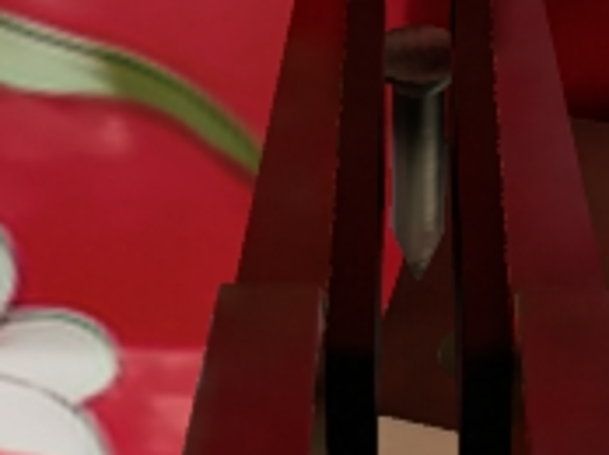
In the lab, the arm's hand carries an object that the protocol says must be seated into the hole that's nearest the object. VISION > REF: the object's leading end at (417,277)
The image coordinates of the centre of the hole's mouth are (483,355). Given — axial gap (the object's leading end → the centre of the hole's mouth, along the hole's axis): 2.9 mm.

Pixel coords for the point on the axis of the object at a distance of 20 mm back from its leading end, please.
(418,93)

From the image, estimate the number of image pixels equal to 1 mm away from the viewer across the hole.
8.7

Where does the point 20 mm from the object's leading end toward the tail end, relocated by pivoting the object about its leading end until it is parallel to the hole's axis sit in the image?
(417,97)

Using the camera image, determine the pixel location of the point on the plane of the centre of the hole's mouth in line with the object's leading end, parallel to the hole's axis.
(417,302)

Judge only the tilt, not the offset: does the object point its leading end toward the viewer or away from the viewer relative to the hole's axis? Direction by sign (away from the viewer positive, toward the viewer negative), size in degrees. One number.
-1.3

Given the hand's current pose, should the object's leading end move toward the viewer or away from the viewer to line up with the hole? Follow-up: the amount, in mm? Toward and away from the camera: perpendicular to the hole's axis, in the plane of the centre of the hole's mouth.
Toward, 6.1 mm

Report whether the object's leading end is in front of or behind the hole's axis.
Behind

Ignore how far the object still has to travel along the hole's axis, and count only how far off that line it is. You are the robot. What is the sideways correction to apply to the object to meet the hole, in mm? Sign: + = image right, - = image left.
+5.7 mm

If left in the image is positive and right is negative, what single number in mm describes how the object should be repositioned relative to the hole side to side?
-5.7 mm
